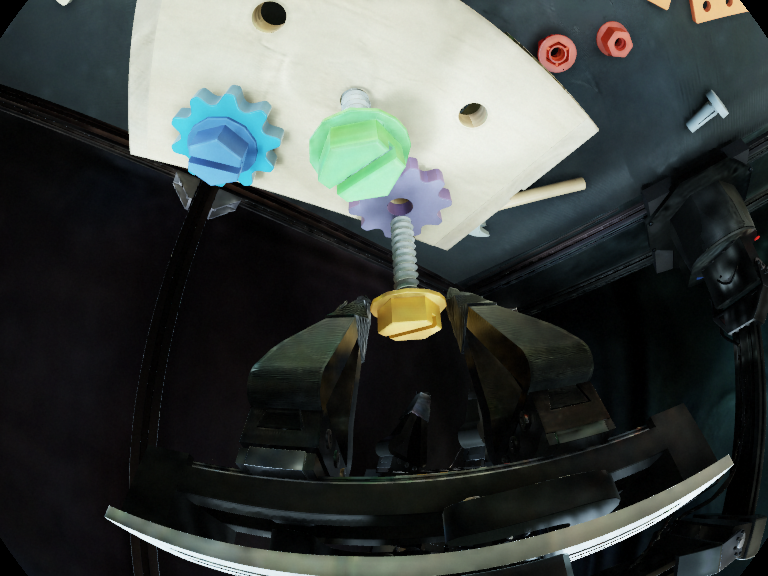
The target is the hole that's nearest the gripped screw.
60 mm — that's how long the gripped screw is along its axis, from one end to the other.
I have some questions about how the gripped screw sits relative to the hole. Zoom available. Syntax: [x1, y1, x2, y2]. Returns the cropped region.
[350, 190, 470, 310]
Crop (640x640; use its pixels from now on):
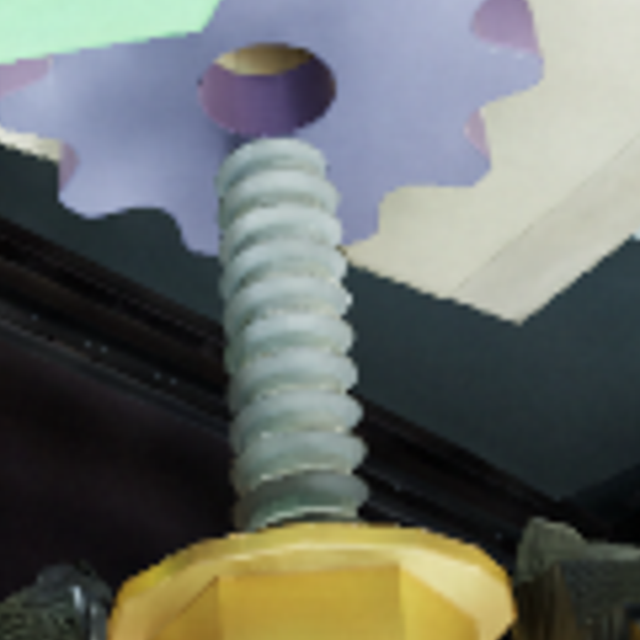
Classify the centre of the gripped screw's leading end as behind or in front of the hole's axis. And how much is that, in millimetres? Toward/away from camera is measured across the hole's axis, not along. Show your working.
Leading end at (271, 169), hole at (267, 92)
Gap along the axis ≈ 6.2 mm
Pushed straight in, it lands at (267, 121)
Its miss has a component of 29.5 px away from the viewer
Scale that way ≈ 6.77 px/mm
Offset = 29.5 / 6.77 = 4.4 mm
=> Behind, 4.4 mm
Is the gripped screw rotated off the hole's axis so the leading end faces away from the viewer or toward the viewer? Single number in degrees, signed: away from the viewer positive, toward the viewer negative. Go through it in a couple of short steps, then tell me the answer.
If it were straight, the gripped screw would be seen about 50° from end-on
It's seen about 51° from end-on
Its rear end leans 51 - 50 = 1° away from the viewer, so its leading end points toward the viewer
=> -1
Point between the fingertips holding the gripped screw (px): (304, 572)
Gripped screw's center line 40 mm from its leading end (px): (300, 538)
